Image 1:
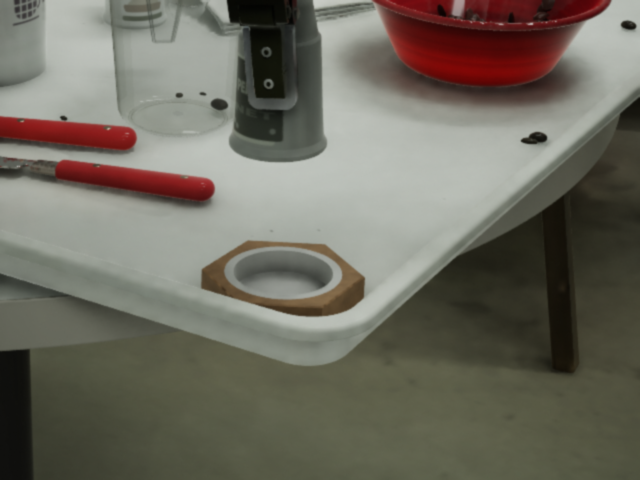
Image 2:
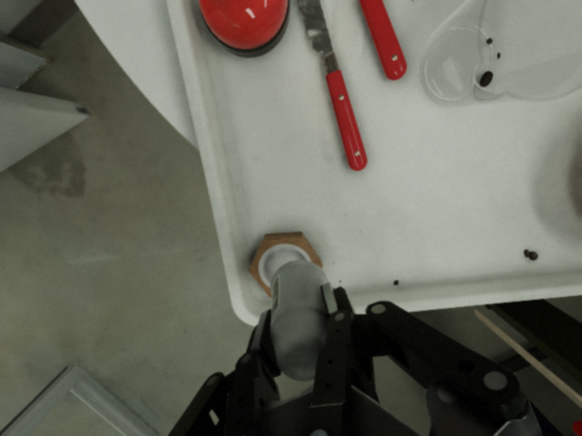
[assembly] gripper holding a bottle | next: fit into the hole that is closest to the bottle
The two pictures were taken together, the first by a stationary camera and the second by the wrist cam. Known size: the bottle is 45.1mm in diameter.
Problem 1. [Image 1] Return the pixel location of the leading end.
(277,144)
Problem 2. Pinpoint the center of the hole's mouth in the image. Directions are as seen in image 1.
(283,272)
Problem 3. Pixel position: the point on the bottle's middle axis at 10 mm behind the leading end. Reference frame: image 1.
(278,124)
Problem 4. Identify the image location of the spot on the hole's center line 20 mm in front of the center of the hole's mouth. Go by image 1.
(284,233)
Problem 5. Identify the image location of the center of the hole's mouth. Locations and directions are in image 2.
(285,268)
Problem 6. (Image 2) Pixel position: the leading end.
(299,286)
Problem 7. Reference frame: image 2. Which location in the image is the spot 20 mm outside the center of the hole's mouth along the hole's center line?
(284,279)
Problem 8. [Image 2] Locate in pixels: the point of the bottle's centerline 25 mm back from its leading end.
(300,305)
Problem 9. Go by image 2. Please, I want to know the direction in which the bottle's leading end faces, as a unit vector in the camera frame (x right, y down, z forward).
[0.00, -0.26, 0.97]
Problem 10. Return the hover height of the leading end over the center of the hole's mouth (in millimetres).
55.7
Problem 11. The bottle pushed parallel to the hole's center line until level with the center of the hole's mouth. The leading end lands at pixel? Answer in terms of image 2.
(298,255)
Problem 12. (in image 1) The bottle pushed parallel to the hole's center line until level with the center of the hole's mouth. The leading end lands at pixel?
(274,253)
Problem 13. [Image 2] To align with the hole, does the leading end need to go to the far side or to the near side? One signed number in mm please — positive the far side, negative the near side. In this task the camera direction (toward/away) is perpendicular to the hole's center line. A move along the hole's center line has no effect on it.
14.9
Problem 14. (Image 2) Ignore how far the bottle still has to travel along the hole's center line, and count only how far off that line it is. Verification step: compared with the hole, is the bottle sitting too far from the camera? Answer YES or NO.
NO
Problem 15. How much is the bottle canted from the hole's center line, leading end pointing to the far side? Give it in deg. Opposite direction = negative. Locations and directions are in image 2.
1
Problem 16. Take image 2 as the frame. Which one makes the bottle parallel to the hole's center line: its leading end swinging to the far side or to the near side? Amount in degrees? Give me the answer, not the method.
1° to the near side
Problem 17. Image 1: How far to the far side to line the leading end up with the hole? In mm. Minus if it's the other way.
-18.9
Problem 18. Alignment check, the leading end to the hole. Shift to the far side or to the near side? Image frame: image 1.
Near side
